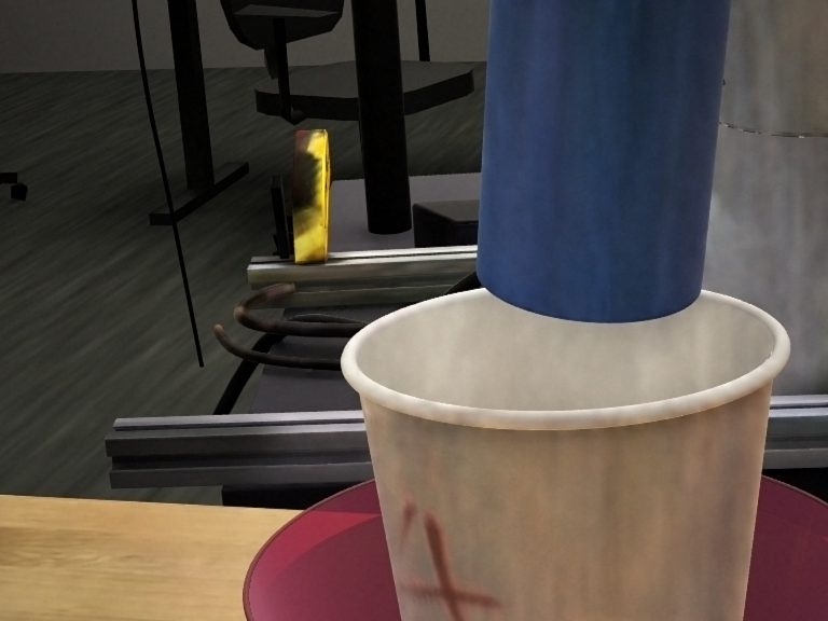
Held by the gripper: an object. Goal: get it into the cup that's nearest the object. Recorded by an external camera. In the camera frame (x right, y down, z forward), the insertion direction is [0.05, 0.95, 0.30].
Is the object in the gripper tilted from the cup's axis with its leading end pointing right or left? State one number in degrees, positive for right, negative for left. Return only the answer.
-6

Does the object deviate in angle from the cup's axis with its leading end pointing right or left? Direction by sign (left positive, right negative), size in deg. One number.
+6

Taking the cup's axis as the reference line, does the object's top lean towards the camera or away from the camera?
Towards

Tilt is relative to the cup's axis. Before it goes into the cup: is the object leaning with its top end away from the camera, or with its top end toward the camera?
toward

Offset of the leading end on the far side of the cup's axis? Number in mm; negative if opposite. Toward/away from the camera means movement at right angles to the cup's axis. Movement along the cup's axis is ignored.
-3.2

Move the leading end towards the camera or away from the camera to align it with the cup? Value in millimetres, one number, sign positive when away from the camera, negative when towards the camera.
+3.2

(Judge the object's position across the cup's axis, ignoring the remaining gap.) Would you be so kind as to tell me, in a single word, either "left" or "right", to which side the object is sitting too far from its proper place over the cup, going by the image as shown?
right

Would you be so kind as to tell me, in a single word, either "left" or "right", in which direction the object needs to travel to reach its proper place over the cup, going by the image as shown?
left
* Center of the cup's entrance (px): [563, 339]
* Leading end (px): [588, 281]
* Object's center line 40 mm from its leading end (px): [609, 61]
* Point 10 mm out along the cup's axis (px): [562, 286]
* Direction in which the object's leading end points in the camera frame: [-0.05, 0.92, 0.38]
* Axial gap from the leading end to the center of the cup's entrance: 11.8 mm
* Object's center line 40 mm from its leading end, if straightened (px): [583, 57]
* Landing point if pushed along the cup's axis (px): [589, 344]
